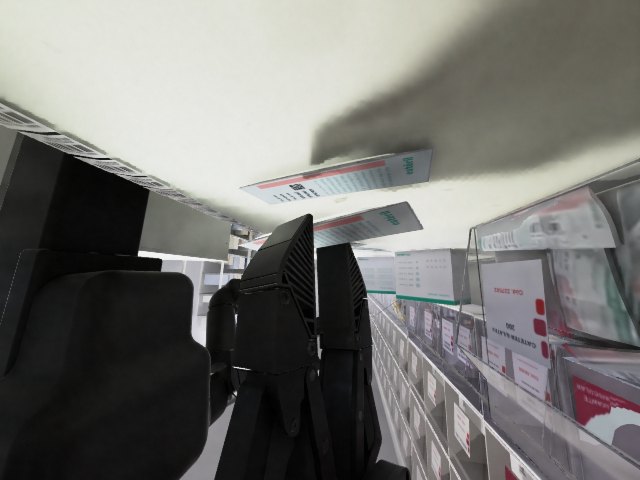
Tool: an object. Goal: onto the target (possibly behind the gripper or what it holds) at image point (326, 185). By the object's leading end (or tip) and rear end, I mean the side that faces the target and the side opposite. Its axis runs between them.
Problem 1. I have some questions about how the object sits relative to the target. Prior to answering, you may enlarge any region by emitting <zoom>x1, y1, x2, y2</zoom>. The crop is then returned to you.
<zoom>130, 20, 490, 380</zoom>
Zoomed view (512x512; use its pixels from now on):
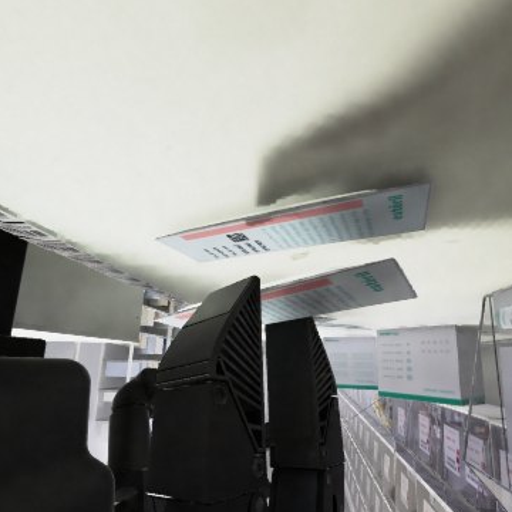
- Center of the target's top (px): [279, 234]
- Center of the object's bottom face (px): [264, 295]
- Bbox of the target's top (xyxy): [152, 180, 434, 263]
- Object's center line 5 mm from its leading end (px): [264, 304]
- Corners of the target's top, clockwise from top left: [152, 238], [434, 180], [426, 230], [199, 263]
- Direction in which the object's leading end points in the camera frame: [0.03, -0.95, 0.32]
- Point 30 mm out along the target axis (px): [277, 296]
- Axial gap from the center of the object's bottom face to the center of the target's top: 28 mm
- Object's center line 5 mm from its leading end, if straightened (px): [264, 305]
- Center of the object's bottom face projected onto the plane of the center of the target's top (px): [266, 239]
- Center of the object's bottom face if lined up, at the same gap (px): [278, 292]
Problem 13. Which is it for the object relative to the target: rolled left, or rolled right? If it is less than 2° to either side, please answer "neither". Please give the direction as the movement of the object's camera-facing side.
Left
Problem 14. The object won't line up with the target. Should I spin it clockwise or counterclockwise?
Spin it 11° clockwise.
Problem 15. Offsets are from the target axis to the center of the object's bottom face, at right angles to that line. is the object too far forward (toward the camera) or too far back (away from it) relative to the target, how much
too far back, 5 mm
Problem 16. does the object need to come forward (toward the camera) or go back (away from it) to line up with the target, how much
forward, 5 mm
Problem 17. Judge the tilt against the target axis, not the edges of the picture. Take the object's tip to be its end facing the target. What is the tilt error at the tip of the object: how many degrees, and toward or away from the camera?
9° away from the camera
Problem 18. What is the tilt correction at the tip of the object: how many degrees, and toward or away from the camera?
9° toward the camera
